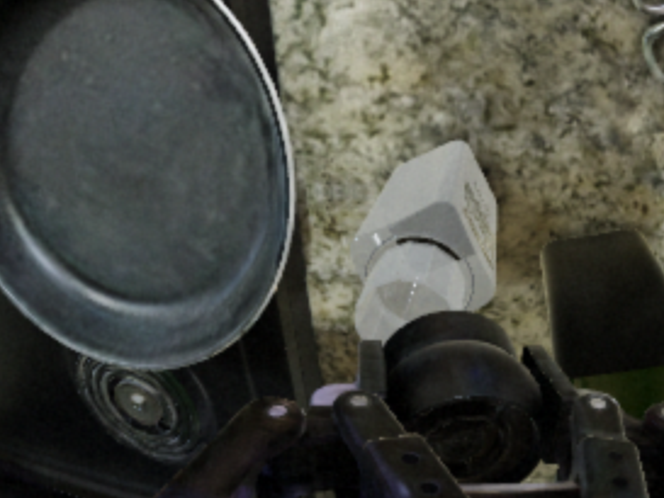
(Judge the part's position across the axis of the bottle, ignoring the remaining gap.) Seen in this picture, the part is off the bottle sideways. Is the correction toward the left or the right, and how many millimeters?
Toward the left, 17.6 mm

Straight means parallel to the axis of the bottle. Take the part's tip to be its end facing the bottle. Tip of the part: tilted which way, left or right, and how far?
14° to the left

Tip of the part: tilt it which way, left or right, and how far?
14° to the right

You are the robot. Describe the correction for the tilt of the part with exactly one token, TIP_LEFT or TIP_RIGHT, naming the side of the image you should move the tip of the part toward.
TIP_RIGHT

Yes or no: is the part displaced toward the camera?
Yes
